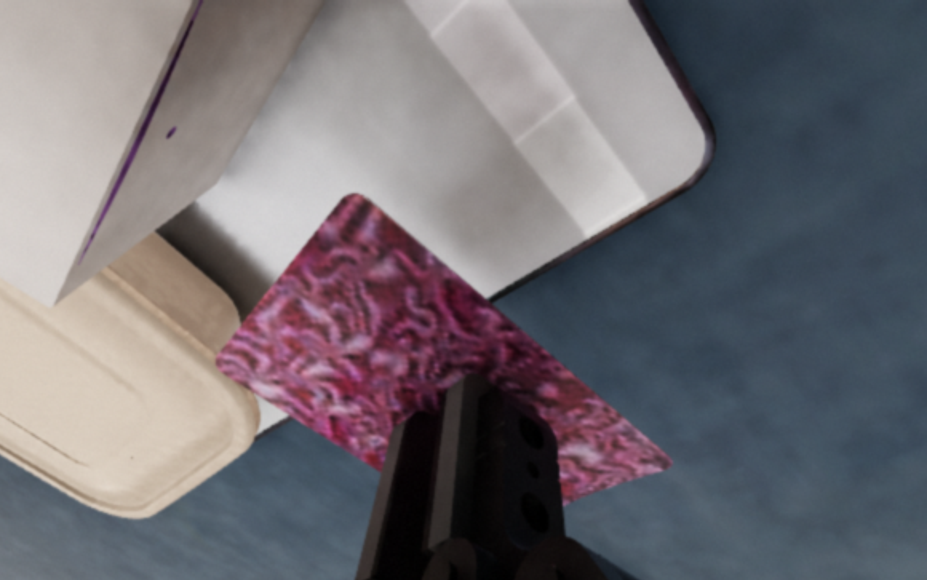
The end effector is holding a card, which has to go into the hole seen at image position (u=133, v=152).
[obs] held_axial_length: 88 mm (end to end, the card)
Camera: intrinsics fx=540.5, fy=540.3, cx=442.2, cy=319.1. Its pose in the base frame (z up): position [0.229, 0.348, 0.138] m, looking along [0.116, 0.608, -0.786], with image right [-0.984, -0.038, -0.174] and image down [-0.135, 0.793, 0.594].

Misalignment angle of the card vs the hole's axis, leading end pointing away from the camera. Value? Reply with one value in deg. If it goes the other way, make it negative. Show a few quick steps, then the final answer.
Leading end at (272, 285)
50 mm back along its center line: (461, 421)
If it were straight, that would be at (461, 421)
The difference has a component of 0.7 px away from the camera
At about 1.85 px/mm, that's 0.7 / 1.85 = 0.4 mm
Its back end leans asin(0.4 / 50) = 0° that way
=> 0
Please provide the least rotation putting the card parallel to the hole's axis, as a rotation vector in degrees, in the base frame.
[0, 0, 0]
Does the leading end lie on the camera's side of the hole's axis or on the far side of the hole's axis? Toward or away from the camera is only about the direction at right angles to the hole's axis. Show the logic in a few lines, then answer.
Leading end at (272, 285), hole at (133, 152)
Gap along the axis ≈ 34.4 mm
Pushed straight in, it lands at (110, 168)
Its miss has a component of 6.6 px towards the camera
Scale that way ≈ 1.87 px/mm
Offset = 6.6 / 1.87 = 3.5 mm
=> camera's side
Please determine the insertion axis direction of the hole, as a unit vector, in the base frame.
[0.79, -0.61, 0.00]
